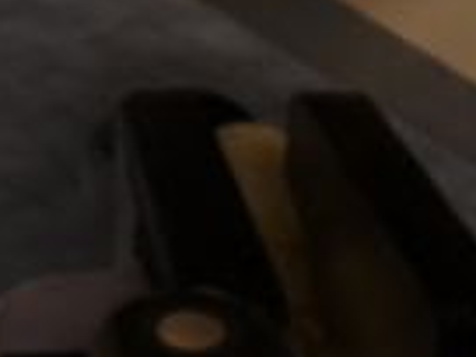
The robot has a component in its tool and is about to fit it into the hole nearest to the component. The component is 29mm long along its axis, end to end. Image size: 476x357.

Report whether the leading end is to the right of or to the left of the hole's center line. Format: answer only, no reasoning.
Right

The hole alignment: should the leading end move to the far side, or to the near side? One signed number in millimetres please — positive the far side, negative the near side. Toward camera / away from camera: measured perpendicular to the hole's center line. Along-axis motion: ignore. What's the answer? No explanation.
0.3
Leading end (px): (238, 176)
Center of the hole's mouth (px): (173, 166)
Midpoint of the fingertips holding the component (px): (238, 192)
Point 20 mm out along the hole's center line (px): (184, 313)
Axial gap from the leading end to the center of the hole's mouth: 2.5 mm
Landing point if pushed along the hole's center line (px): (235, 160)
